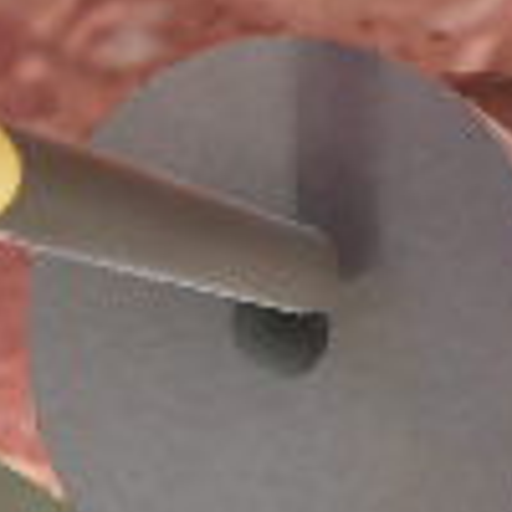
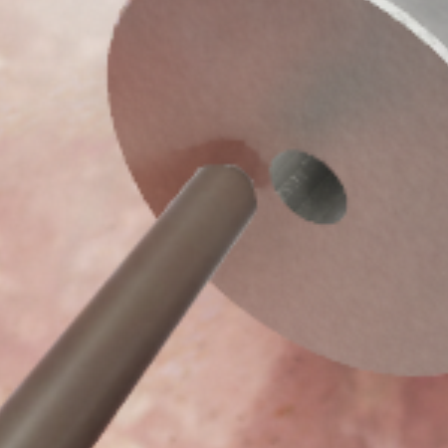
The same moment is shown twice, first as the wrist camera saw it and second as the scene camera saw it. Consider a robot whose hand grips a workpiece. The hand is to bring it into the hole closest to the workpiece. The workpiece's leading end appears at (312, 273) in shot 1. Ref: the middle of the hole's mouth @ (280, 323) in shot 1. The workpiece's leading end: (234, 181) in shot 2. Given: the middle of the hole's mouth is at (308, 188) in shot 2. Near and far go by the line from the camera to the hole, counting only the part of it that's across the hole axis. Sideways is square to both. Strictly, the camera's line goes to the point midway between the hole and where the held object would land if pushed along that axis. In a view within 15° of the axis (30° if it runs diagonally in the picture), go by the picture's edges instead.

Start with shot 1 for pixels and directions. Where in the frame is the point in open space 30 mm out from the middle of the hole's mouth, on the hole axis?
(114, 228)
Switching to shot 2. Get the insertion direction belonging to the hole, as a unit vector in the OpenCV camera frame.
[0.52, -0.63, 0.58]
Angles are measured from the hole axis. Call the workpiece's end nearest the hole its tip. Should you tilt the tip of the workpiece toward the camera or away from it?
toward
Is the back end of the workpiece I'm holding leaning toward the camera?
Yes.
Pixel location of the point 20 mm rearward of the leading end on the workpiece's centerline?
(127, 321)
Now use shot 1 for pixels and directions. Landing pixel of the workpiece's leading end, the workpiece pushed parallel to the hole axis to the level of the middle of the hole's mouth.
(334, 286)
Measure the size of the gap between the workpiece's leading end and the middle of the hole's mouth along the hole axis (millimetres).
4.4 mm
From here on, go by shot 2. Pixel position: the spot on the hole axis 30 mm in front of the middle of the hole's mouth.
(117, 397)
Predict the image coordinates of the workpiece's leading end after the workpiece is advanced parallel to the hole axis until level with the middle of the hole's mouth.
(260, 155)
